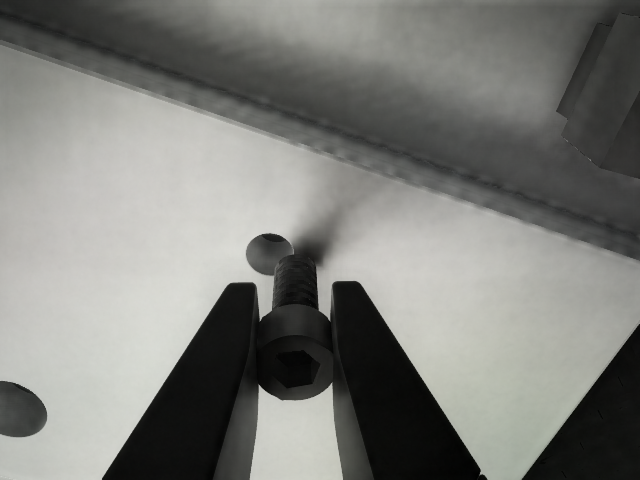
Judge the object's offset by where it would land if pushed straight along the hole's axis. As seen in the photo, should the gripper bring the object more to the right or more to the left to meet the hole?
It should bring it more to the left.

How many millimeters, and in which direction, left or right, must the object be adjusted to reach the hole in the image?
5.2 mm, left

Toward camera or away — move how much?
1.2 mm toward the camera.

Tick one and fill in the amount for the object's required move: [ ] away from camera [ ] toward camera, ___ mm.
Toward camera, 1.2 mm

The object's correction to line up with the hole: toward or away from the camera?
Toward

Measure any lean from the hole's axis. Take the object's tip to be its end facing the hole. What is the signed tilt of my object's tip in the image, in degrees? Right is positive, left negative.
-3°

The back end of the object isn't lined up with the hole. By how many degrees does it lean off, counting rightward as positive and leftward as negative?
+3°

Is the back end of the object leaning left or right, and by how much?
Right, 3°
